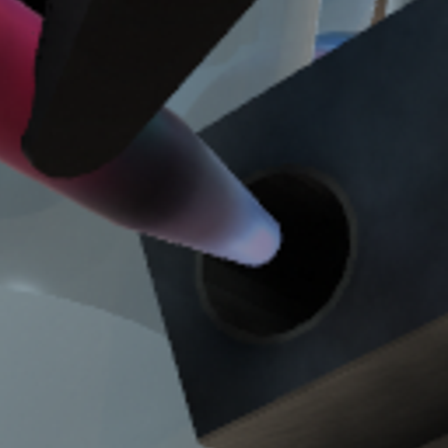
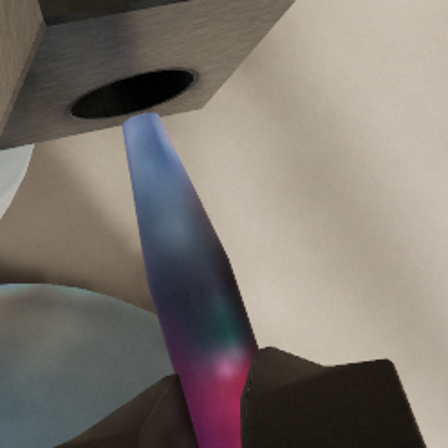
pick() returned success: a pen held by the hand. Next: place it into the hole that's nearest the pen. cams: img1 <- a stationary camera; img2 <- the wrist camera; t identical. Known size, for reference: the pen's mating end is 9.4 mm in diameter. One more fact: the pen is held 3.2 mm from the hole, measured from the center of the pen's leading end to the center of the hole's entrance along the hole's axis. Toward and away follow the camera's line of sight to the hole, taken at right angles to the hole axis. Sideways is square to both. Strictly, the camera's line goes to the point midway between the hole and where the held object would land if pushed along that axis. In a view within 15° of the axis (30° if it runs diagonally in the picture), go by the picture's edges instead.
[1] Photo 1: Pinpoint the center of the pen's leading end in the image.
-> (257, 240)

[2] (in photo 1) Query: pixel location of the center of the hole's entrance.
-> (273, 253)

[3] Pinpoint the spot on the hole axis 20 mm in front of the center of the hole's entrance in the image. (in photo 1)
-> (137, 182)

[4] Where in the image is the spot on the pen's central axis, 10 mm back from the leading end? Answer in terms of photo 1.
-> (197, 202)

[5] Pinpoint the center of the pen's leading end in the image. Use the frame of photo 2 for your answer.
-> (140, 120)

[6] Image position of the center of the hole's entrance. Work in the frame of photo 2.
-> (132, 95)

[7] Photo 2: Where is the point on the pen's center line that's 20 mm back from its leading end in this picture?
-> (193, 287)

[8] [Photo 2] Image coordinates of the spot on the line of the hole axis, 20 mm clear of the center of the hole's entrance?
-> (181, 263)

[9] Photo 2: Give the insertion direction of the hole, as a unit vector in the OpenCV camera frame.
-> [-0.28, -0.95, 0.15]

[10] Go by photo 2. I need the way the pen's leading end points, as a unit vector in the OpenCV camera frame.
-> [-0.29, -0.93, 0.20]

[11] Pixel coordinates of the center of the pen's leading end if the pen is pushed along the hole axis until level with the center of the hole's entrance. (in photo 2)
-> (132, 94)

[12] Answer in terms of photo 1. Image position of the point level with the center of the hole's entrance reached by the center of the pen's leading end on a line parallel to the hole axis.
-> (277, 251)

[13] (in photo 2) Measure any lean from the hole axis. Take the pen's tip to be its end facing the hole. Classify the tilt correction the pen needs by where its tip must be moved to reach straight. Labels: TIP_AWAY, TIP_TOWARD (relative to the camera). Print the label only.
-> TIP_TOWARD

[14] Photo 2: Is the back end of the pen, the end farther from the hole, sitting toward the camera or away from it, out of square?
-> Toward the camera

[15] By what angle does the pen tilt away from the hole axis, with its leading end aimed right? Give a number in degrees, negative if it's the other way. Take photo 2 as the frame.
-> -1

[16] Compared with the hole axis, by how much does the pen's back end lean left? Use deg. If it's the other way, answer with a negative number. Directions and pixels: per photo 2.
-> -1
